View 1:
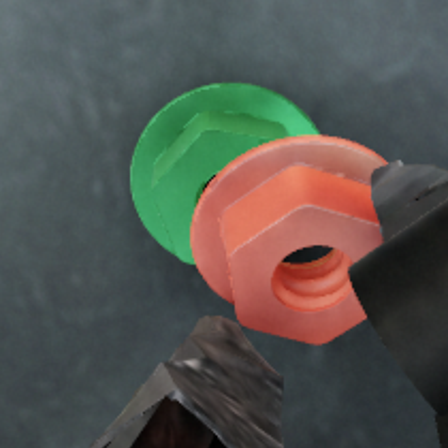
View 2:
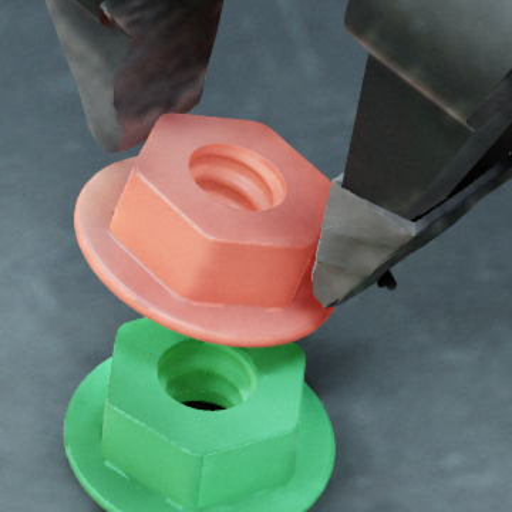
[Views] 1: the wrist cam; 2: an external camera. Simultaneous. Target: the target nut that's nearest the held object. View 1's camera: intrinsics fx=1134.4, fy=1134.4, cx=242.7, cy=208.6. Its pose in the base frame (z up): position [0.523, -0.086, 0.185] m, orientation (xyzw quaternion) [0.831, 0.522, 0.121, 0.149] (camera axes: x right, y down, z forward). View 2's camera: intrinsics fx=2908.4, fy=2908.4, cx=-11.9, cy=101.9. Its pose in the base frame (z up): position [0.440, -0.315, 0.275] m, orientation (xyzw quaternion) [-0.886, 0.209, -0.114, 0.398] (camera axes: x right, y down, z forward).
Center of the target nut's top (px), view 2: (208, 373)
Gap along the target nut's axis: 10.7 mm
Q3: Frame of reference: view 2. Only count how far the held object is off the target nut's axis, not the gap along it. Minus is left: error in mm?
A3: -2.1 mm
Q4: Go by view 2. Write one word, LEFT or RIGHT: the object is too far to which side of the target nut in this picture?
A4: LEFT
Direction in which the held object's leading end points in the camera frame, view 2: [-0.27, 0.77, 0.58]
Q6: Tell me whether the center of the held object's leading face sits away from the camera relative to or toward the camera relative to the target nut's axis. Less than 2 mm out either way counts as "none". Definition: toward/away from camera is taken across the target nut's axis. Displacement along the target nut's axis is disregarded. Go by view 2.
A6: Away
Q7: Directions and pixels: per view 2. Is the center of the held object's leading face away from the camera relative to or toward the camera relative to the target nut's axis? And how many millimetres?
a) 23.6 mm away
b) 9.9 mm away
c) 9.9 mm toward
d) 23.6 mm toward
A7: b
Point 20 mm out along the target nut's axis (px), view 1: (237, 255)
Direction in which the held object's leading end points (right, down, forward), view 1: [-0.10, -0.58, 0.81]
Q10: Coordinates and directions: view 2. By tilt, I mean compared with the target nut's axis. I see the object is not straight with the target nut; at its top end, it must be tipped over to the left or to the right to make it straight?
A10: It must be tipped to the left.
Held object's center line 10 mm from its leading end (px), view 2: (230, 194)
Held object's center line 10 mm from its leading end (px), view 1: (310, 267)
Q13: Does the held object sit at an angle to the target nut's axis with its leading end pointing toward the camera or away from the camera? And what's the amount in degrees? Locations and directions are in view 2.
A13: 6° toward
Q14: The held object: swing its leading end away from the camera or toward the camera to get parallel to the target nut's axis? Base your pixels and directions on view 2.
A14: Away
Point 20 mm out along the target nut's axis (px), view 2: (222, 257)
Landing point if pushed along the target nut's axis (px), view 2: (197, 315)
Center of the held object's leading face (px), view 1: (301, 227)
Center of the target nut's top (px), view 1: (233, 204)
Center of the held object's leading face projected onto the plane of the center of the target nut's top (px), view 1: (295, 201)
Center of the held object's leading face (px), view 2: (204, 254)
